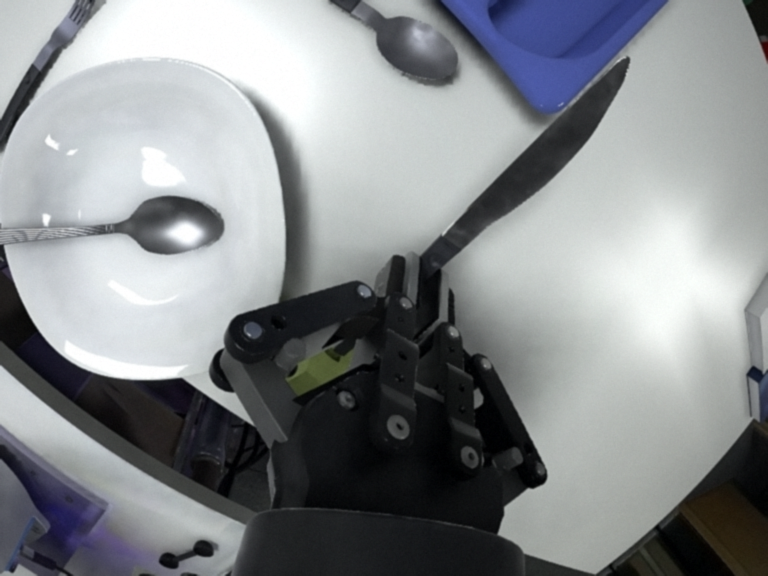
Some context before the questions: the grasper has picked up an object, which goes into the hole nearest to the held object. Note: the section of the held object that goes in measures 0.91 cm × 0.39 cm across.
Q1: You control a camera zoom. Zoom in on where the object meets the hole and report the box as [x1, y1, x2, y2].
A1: [270, 320, 370, 420]
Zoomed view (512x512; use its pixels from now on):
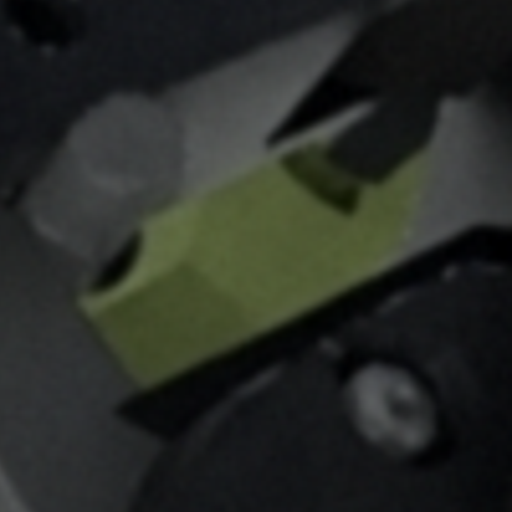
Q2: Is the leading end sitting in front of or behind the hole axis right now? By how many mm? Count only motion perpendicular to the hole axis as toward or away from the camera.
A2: Behind, 0.6 mm
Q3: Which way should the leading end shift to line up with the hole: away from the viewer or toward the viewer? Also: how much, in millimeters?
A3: Toward, 0.6 mm
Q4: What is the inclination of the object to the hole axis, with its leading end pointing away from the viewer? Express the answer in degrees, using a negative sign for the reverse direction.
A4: 11
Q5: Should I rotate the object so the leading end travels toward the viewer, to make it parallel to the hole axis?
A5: Yes
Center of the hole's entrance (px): (319, 171)
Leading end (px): (349, 167)
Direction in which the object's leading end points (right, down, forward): [-0.54, 0.55, 0.64]
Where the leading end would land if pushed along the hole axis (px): (328, 179)
